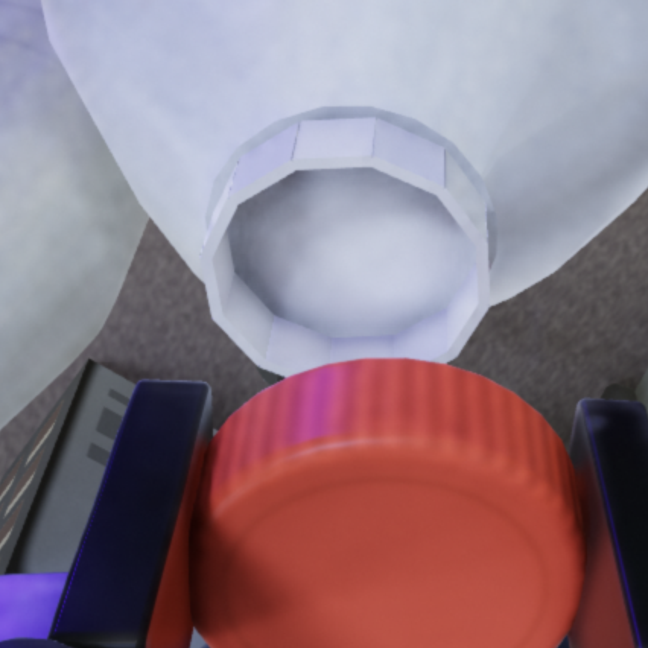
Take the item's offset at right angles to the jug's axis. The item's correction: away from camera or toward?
Toward the camera.

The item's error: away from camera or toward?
Away from the camera.

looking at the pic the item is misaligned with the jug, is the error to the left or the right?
to the right
